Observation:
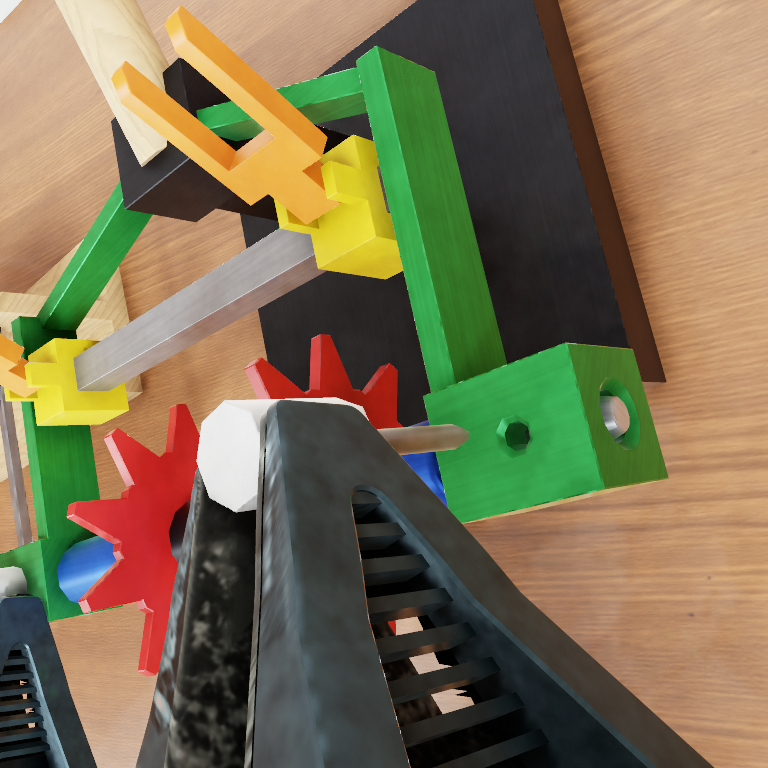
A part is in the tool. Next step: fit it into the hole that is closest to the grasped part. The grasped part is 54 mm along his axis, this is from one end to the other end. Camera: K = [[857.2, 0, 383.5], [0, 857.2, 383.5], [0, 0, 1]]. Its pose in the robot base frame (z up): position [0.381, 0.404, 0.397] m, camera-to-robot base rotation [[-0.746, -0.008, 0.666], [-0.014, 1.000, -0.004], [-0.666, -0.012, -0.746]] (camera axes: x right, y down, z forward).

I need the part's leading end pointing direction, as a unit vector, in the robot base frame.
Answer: [0.00, -0.02, -1.00]
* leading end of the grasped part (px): [466, 435]
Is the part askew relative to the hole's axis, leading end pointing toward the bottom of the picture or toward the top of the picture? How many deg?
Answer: up, 1 deg
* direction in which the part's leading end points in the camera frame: [0.67, -0.01, 0.75]
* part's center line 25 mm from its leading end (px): [373, 443]
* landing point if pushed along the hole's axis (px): [514, 432]
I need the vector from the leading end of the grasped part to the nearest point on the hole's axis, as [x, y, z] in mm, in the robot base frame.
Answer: [0.0, 0.6, 0.0]
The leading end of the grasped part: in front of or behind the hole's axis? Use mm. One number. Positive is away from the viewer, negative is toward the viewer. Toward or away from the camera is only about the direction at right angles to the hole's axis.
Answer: 0
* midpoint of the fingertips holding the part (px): [267, 443]
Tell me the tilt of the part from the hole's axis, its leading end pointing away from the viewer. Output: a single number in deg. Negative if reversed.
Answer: 0
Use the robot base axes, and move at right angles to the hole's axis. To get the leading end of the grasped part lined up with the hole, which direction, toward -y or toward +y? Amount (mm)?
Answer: +y, 1 mm
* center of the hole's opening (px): [513, 436]
